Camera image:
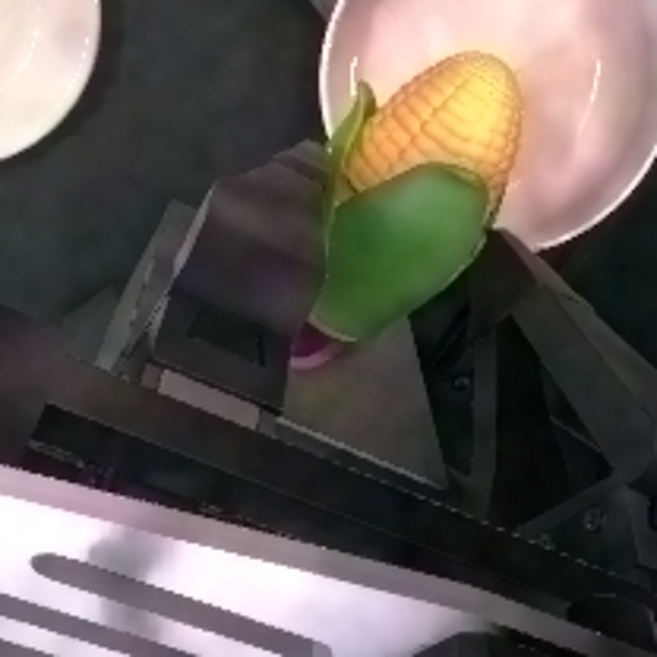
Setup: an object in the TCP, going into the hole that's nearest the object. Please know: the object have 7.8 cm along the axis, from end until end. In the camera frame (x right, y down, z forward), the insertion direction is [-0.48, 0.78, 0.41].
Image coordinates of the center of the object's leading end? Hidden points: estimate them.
(329, 312)
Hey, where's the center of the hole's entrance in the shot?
(263, 298)
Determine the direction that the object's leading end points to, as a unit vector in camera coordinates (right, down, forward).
[-0.47, 0.76, 0.44]
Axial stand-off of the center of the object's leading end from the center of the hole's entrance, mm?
9.0 mm
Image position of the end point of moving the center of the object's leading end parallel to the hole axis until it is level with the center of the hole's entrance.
(313, 336)
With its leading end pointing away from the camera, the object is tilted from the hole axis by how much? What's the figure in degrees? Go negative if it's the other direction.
2.2
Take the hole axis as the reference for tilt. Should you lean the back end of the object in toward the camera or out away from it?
away
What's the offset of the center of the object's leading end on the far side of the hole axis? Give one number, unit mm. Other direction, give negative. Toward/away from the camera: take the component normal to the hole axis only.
-2.6
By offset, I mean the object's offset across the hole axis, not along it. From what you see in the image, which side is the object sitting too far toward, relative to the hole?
The right
